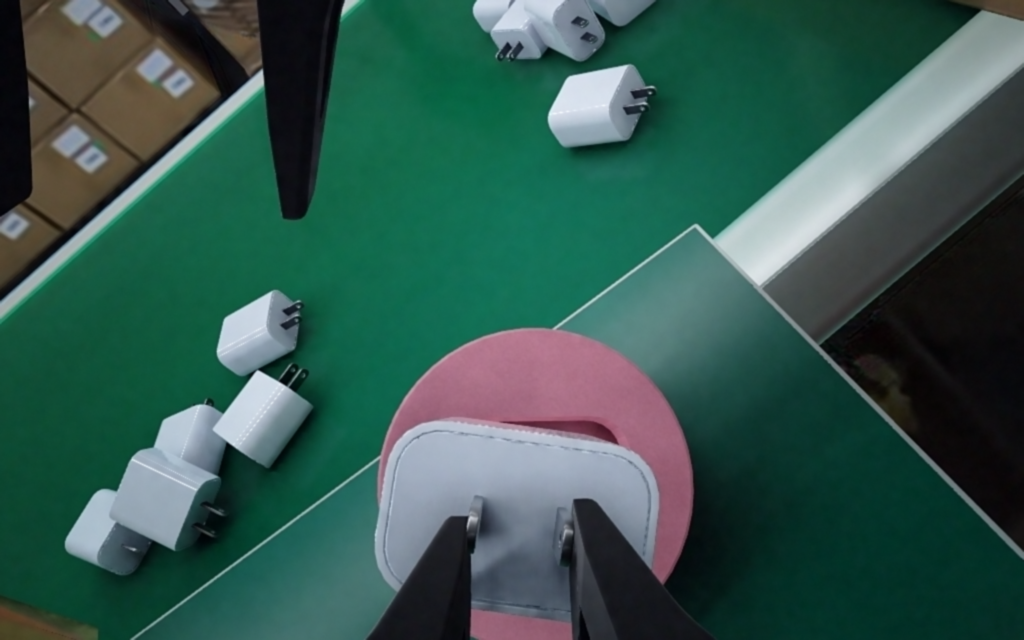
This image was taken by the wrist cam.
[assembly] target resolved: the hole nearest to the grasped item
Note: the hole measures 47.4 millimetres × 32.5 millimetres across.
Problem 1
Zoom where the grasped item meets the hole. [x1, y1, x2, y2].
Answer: [360, 250, 750, 640]
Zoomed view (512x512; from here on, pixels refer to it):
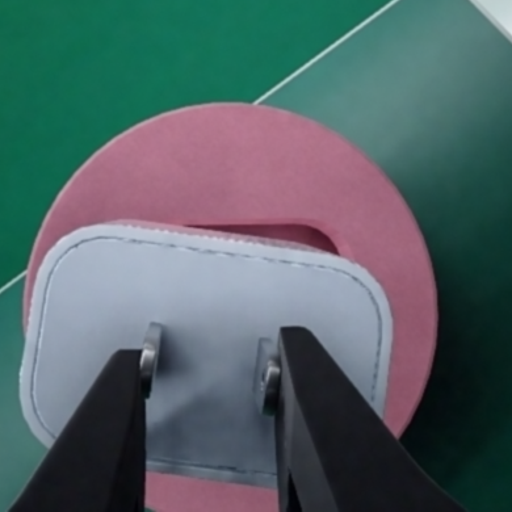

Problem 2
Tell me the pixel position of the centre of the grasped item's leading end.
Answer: (203, 318)

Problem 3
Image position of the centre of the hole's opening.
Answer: (230, 306)

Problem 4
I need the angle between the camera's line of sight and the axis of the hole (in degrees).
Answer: 2

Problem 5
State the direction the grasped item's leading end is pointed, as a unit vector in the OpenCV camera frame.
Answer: [-0.01, 0.11, 0.99]

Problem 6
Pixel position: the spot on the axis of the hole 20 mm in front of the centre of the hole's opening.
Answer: (234, 308)

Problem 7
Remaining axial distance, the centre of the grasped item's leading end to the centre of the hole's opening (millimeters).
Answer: Can't tell exactly from nearly end-on: roughly 29 to 51 mm. A look from the side would help.

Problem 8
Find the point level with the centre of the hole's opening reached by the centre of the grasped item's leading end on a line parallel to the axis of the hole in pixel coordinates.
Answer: (201, 313)

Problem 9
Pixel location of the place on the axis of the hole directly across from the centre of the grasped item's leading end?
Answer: (237, 309)

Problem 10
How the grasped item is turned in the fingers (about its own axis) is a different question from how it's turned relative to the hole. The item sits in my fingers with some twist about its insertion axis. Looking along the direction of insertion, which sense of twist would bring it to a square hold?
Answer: Counterclockwise

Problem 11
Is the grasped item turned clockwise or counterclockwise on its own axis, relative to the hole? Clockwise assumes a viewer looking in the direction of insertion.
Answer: clockwise

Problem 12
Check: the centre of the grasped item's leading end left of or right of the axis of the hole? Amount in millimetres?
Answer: 5 mm left

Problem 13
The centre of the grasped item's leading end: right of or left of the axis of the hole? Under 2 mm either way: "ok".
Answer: left

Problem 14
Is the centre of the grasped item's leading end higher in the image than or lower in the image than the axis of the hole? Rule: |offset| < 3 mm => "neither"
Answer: neither

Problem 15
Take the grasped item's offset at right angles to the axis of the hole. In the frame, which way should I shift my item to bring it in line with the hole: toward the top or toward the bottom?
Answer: top

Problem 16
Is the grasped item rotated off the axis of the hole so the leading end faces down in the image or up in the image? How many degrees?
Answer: 5° up

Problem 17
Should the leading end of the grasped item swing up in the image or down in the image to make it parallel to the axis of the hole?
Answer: down
